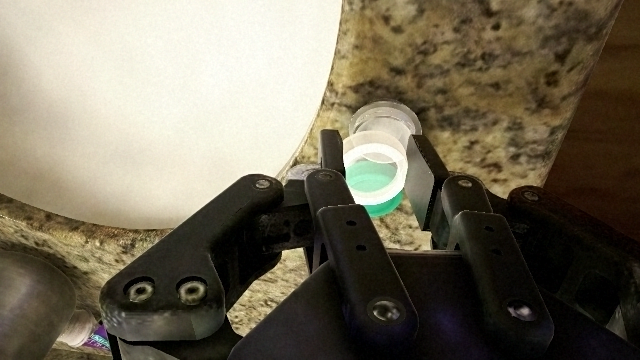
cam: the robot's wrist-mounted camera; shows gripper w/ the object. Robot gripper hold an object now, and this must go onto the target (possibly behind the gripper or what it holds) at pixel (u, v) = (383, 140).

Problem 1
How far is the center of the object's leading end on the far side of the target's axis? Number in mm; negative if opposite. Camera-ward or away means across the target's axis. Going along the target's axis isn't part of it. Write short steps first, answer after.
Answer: Leading end at (368, 164), target at (383, 140)
Gap along the axis ≈ 14.2 mm
Pushed straight on, it lands at (371, 142)
Its miss has a component of 2.4 px to the far side
Scale that way ≈ 1.76 px/mm
Offset = 2.4 / 1.76 = 1.4 mm
=> 1.4
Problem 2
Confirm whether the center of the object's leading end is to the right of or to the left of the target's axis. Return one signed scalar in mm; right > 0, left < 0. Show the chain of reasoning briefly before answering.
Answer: Leading end at (368, 164), target at (383, 140)
Gap along the axis ≈ 14.2 mm
Pushed straight on, it lands at (371, 142)
Its miss has a component of 12.2 px left
Scale that way ≈ 2.32 px/mm
Offset = 12.2 / 2.32 = 5.3 mm
=> -5.3
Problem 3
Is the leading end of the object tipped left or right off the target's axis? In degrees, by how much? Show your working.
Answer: Leading end at (368, 164)
10 mm back along its center line: (371, 177)
If it were straight, that would be at (366, 181)
The difference has a component of 4.8 px right
At about 2.53 px/mm, that's 4.8 / 2.53 = 1.9 mm
Its rear end leans asin(1.9 / 10) = 11° that way, so its leading end points left
=> left, 11°
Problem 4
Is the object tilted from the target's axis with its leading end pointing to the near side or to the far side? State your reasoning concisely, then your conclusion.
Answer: Leading end at (368, 164)
10 mm back along its center line: (371, 177)
If it were straight, that would be at (366, 181)
The difference has a component of 3.4 px to the near side
At about 1.77 px/mm, that's 3.4 / 1.77 = 1.9 mm
Its rear end leans asin(1.9 / 10) = 11° that way, so its leading end points to the far side
=> far side
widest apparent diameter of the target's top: 63 px
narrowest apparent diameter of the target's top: 48 px
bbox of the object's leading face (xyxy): [330, 130, 406, 195]
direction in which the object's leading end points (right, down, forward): [-0.03, -0.57, 0.82]
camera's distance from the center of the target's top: 19.1 cm
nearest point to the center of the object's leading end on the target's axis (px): (381, 163)
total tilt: 16°
